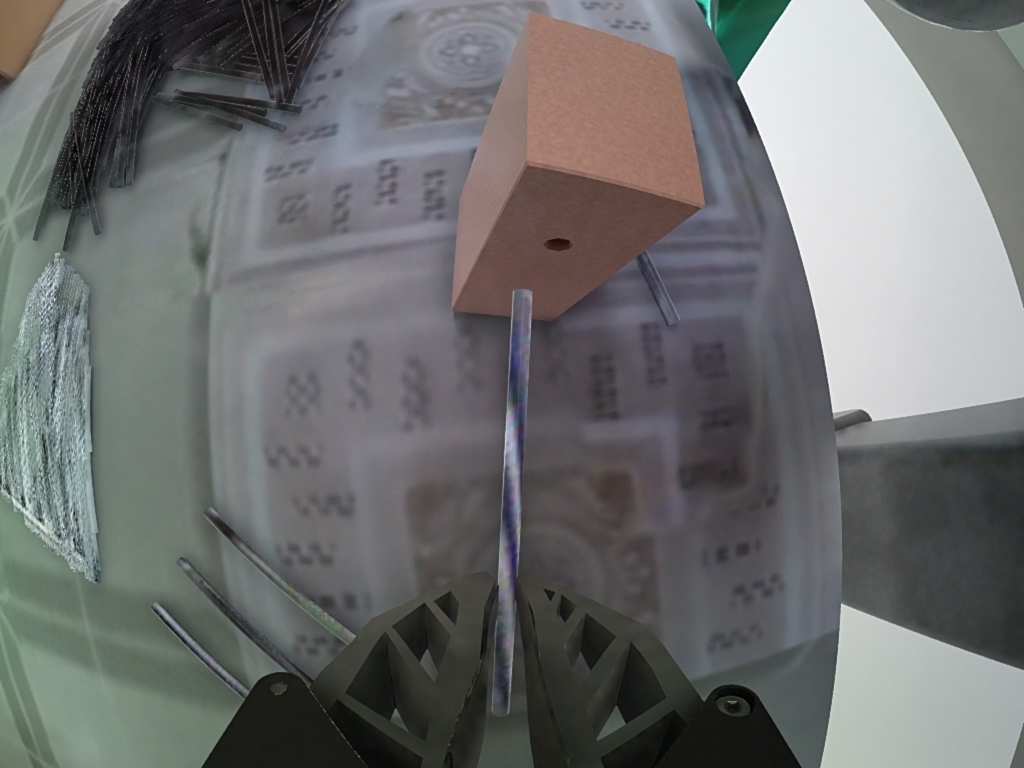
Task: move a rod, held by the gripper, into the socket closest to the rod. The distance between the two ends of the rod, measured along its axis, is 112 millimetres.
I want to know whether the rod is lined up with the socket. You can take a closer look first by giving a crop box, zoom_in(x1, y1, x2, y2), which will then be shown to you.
zoom_in(350, 200, 610, 460)
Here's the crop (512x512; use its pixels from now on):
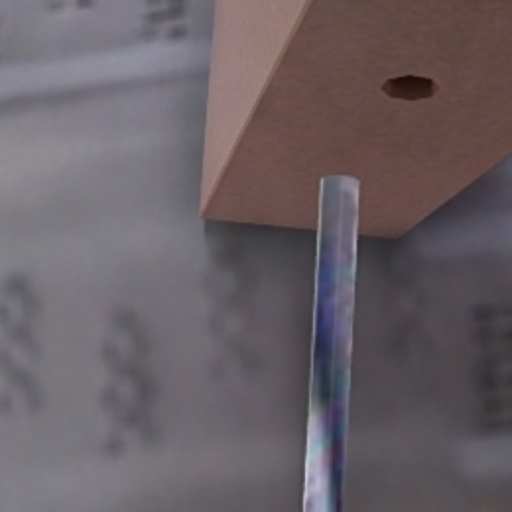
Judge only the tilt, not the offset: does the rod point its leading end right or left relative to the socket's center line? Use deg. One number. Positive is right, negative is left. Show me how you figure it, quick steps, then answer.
Leading end at (340, 180)
30 mm back along its center line: (327, 423)
If it were straight, that would be at (333, 423)
The difference has a component of 6.7 px left
At about 8.42 px/mm, that's 6.7 / 8.42 = 0.8 mm
Its rear end leans asin(0.8 / 30) = 2° that way, so its leading end points right
Answer: 2
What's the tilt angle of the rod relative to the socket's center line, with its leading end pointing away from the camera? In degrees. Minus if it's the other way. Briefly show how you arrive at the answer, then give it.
If it were straight, the rod would be seen about 70° from end-on
It's seen about 75° from end-on
Its rear end leans 75 - 70 = 5° away from the camera, so its leading end points towards the camera
Answer: -5
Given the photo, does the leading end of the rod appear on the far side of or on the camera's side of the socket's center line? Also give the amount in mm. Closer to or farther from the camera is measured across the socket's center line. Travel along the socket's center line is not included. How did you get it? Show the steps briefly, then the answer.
Leading end at (340, 180), socket at (410, 88)
Gap along the axis ≈ 10.1 mm
Pushed straight in, it lands at (341, 106)
Its miss has a component of 18.9 px away from the camera
Scale that way ≈ 3.38 px/mm
Offset = 18.9 / 3.38 = 5.6 mm
Answer: Far side, 5.6 mm
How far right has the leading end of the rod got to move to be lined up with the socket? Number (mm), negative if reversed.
8.5
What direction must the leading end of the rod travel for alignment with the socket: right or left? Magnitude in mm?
Right, 8.5 mm
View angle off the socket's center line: 64°
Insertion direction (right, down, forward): [0.03, -0.99, 0.15]
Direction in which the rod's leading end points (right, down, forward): [0.05, -1.00, 0.06]
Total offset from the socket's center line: 10.2 mm
